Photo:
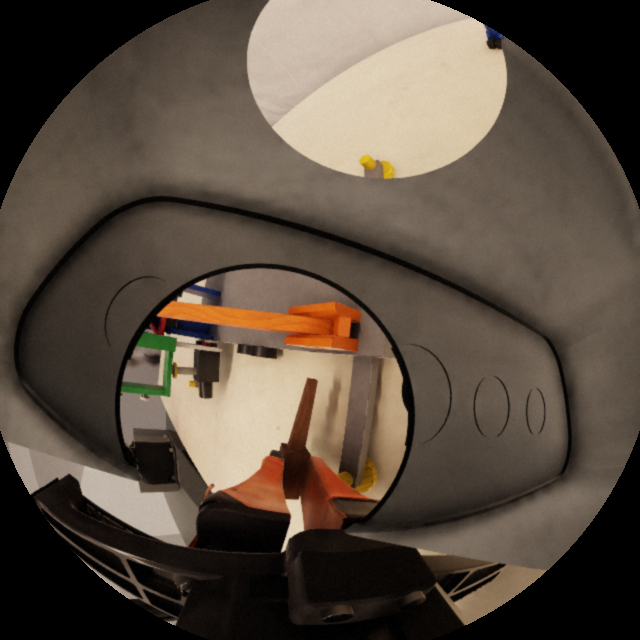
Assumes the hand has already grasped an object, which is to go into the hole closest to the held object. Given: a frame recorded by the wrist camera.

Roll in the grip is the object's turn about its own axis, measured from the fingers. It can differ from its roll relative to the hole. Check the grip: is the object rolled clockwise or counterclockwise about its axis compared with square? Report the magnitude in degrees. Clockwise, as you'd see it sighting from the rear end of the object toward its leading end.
Hard to tell from this view: somewhere between 22 deg clockwise and 21 deg counterclockwise. A closer look or another angle would help.
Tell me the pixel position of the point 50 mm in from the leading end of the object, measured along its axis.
x=292, y=463
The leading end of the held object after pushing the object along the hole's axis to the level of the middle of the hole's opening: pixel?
x=315, y=347
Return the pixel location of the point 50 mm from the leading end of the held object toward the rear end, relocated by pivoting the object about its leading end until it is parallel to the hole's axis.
x=304, y=466
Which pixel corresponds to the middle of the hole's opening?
x=315, y=347
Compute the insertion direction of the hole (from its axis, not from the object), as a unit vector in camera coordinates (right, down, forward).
[0.09, -0.98, 0.16]
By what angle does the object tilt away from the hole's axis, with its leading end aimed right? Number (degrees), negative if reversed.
8
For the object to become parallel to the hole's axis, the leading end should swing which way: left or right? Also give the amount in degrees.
left, 8 deg
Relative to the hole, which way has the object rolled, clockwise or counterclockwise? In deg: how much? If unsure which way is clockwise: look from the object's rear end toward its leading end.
Unclear from this view: probably between 29 deg clockwise and 13 deg counterclockwise. A closer look or another angle would help.
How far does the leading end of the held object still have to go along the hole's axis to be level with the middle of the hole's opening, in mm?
16 mm
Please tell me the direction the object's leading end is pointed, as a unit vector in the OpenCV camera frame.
[0.23, -0.96, 0.13]
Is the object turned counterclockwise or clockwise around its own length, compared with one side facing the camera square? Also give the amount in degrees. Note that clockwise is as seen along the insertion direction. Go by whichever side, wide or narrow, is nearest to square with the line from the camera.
Hard to tell from this view: probably between 25 deg clockwise and 17 deg counterclockwise. I'd look again from closer, or from another side.
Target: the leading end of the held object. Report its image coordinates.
x=312, y=378
